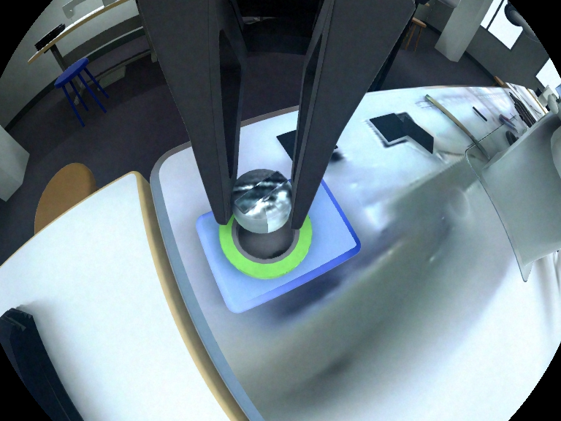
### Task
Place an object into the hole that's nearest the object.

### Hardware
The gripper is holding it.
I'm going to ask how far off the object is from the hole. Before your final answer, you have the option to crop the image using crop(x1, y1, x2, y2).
crop(200, 140, 340, 280)
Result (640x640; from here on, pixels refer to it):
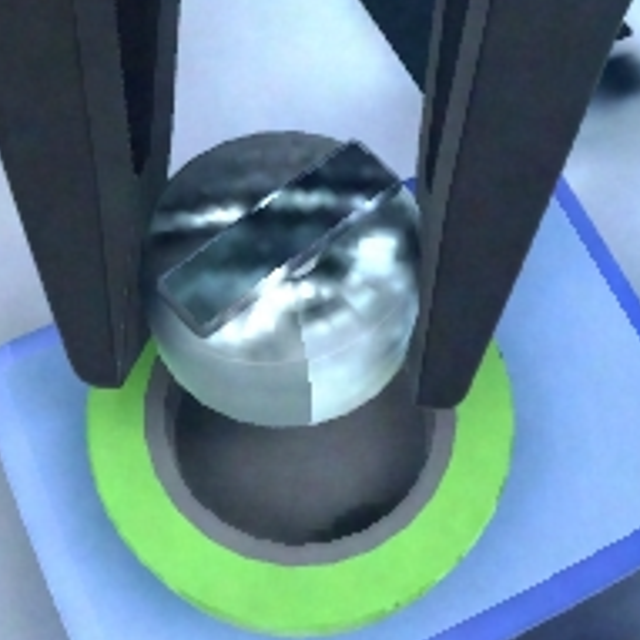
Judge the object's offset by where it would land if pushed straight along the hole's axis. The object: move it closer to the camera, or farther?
Closer
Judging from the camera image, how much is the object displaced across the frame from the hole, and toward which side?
1.1 mm toward the left
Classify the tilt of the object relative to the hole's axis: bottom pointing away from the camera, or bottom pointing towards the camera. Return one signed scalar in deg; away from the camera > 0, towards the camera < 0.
-3
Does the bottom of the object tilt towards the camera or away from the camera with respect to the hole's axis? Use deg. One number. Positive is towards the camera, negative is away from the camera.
3
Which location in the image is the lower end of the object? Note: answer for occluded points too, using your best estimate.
(284, 302)
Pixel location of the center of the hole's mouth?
(300, 409)
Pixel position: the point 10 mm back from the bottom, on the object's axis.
(282, 244)
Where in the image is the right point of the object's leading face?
(418, 299)
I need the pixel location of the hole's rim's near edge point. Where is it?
(305, 545)
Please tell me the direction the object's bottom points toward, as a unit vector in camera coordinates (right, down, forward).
[-0.06, 0.42, 0.90]
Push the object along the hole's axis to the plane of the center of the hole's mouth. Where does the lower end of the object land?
(285, 322)
